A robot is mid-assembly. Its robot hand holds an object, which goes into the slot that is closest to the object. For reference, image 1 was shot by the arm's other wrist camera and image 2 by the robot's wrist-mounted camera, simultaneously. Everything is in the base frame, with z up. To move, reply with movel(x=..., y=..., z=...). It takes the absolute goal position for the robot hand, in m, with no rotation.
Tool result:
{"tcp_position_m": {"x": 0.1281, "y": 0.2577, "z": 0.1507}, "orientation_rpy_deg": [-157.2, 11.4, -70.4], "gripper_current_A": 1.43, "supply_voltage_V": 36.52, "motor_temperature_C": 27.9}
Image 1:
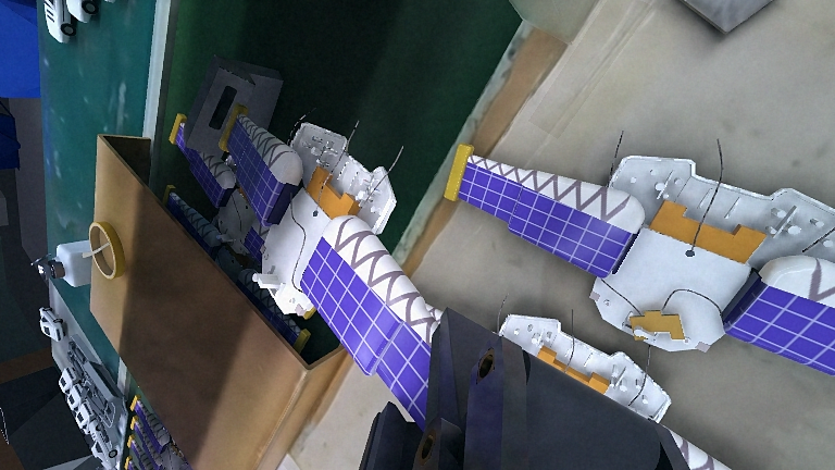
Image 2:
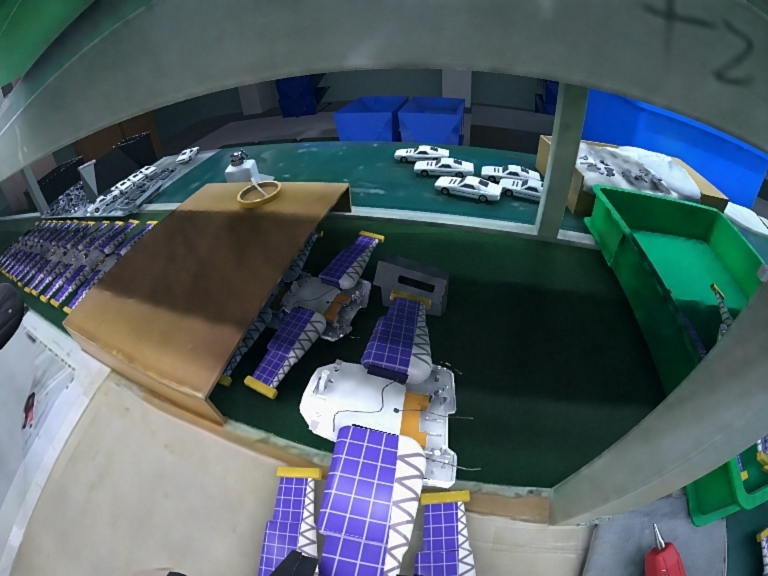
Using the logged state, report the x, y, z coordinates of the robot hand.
{"x": 0.1281, "y": 0.2577, "z": 0.1507}
